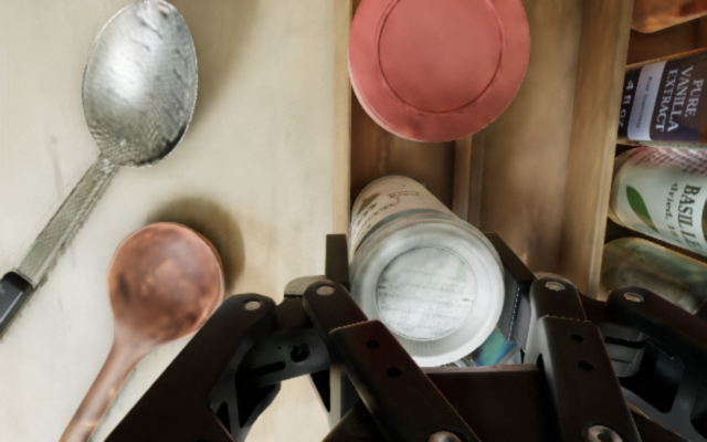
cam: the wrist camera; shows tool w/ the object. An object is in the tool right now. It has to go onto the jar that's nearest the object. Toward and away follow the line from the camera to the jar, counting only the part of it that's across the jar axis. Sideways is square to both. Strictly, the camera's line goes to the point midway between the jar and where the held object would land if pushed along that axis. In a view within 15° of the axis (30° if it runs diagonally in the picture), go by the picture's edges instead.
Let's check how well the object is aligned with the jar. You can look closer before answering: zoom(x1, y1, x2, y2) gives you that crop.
zoom(280, 150, 530, 400)
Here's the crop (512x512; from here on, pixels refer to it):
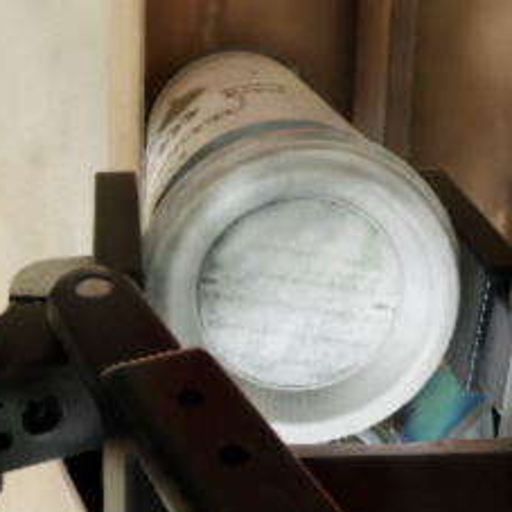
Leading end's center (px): (296, 287)
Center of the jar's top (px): (285, 260)
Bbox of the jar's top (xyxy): [143, 119, 427, 391]
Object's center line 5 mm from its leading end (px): (302, 300)
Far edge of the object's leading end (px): (351, 421)
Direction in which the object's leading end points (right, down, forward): [-0.03, -0.26, 0.96]
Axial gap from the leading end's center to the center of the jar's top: 19.0 mm
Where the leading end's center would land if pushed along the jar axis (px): (280, 249)

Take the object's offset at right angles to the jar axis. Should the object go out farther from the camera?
Yes

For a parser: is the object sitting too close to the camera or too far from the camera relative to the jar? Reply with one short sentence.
It is too close to the camera.

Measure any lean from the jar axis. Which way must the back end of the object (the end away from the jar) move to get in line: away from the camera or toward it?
Toward it

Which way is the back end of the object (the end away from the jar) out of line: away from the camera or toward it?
Away from the camera
